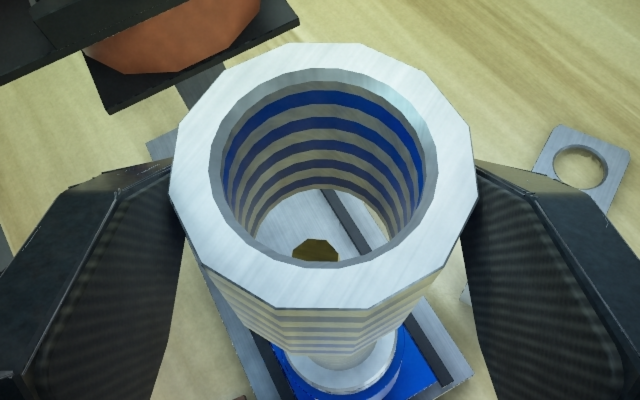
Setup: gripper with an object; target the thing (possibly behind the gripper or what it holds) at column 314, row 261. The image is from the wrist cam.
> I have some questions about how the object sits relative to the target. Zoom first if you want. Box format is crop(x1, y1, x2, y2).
crop(150, 120, 430, 400)
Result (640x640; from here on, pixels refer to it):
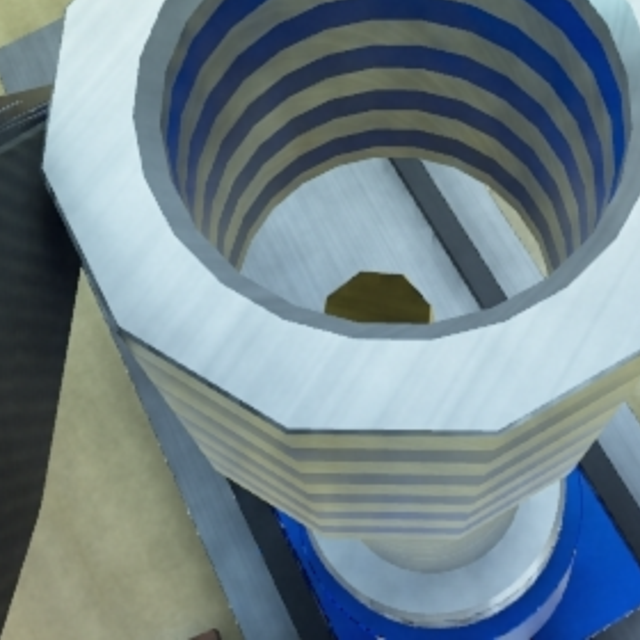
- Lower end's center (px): (394, 303)
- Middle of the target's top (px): (375, 322)
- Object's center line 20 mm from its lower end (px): (394, 227)
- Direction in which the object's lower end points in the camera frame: [0.00, 0.42, 0.91]
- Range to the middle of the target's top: 12.1 cm
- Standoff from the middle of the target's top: 4.5 mm
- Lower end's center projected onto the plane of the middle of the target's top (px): (398, 318)
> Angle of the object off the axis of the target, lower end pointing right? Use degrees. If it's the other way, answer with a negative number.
-5
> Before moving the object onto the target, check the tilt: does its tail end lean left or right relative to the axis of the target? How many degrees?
5° right
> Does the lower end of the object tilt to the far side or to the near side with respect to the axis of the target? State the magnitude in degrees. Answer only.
3° to the far side
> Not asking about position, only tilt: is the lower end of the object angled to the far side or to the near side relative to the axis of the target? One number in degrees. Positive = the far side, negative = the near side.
3
